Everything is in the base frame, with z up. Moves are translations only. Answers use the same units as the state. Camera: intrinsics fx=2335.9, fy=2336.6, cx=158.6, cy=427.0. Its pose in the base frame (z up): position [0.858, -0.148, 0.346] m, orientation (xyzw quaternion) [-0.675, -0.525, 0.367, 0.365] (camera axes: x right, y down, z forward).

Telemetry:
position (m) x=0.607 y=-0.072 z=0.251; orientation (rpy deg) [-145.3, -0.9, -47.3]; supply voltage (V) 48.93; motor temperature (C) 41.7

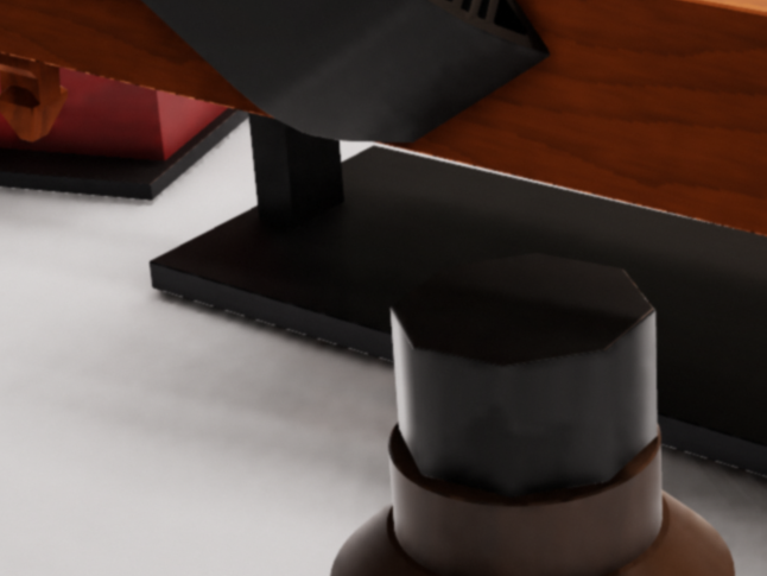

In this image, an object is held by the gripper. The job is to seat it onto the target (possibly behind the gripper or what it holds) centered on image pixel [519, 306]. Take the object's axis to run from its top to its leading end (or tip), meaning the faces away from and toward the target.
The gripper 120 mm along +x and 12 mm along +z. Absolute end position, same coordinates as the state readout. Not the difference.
x=0.727 y=-0.072 z=0.263
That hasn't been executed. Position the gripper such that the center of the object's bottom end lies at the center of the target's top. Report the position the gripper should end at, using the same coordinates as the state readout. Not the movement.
x=0.610 y=-0.069 z=0.245
